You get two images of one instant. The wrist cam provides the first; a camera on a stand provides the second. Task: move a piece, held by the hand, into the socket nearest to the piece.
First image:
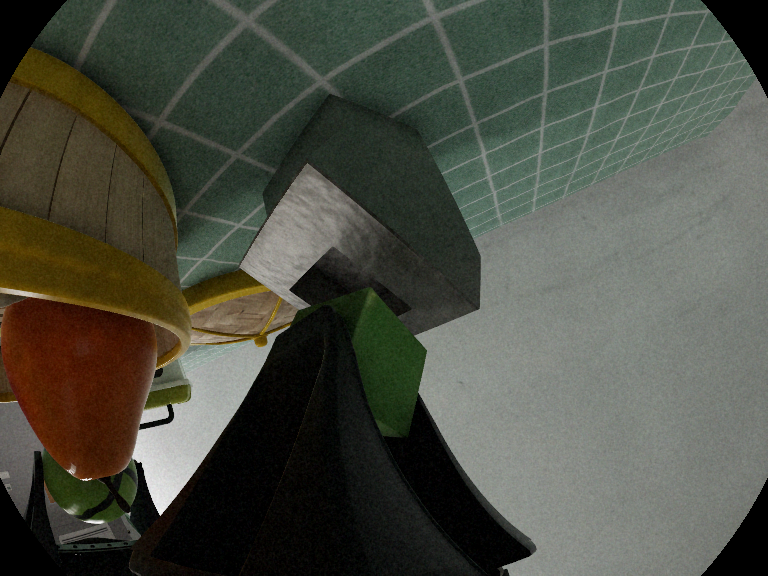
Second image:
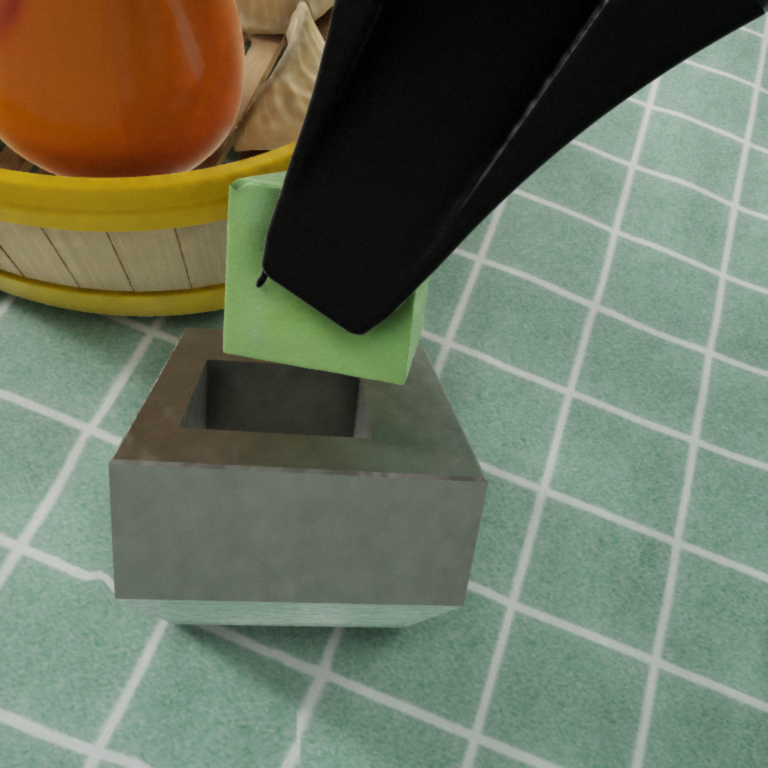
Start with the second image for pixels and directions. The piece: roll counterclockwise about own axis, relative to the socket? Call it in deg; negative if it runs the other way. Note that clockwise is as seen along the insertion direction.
-14.0
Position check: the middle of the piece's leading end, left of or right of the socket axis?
right
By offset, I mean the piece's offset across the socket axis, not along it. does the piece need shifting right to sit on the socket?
no
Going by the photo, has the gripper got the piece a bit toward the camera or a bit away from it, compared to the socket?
A bit toward the camera, 5.7 mm.
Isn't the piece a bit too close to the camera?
Yes
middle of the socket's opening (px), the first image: (345, 298)
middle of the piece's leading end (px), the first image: (361, 329)
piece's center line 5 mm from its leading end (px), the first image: (357, 341)
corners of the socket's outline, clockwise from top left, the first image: (287, 289), (333, 246), (413, 308), (355, 336)
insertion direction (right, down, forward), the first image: [0.24, -0.73, 0.64]
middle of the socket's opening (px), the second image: (281, 394)
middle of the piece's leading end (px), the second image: (332, 344)
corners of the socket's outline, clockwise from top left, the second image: (207, 358), (360, 369), (373, 438), (178, 427)
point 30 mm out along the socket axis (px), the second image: (290, 259)
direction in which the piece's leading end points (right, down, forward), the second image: [-0.12, 0.93, 0.35]
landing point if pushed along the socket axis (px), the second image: (326, 408)
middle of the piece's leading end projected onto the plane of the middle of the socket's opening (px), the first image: (372, 298)
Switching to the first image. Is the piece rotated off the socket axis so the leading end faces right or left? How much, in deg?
right, 0.9°
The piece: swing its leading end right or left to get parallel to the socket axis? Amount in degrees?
left, 0.9°
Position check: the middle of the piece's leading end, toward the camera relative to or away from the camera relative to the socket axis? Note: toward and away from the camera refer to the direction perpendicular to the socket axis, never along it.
toward
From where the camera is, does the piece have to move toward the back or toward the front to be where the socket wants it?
back
